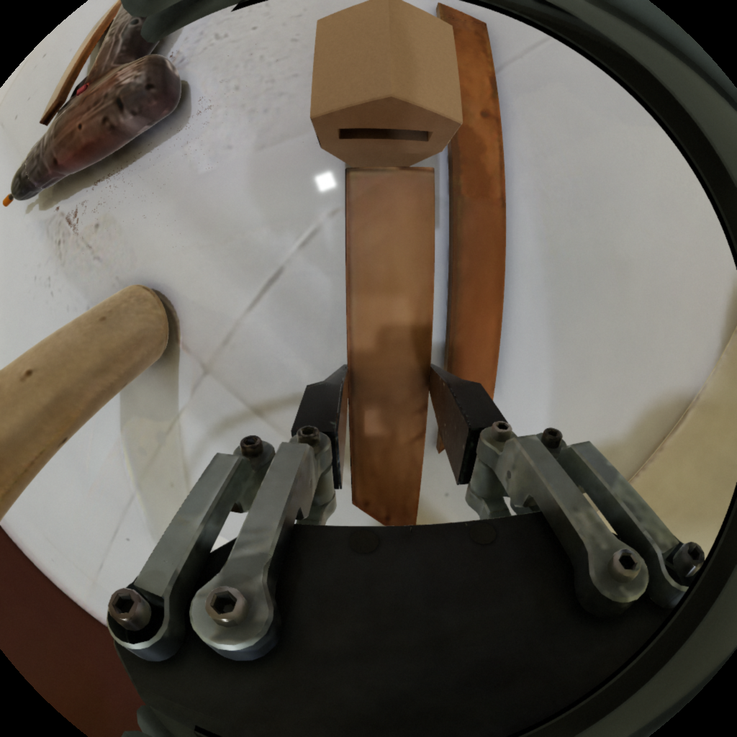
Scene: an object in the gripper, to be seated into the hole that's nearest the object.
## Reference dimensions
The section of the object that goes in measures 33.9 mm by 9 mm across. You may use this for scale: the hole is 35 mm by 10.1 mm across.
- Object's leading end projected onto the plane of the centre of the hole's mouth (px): (389, 140)

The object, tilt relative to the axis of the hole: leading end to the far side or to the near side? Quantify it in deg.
1.3° to the near side
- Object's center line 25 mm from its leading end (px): (390, 228)
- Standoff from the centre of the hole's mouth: 12.6 mm
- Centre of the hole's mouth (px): (384, 134)

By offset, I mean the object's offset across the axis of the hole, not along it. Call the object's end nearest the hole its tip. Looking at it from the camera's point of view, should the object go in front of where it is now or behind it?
front

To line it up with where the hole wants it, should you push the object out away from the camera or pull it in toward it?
Pull in
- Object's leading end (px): (389, 168)
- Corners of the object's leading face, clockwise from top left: (345, 164), (434, 167), (429, 173), (346, 171)
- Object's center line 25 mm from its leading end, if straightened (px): (389, 228)

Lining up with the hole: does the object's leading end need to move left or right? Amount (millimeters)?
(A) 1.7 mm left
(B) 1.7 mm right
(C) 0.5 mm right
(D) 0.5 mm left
A

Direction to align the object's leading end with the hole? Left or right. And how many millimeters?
1.7 mm left

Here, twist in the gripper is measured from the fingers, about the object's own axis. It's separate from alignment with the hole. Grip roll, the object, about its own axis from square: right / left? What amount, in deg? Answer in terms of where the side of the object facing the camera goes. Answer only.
0.4° right
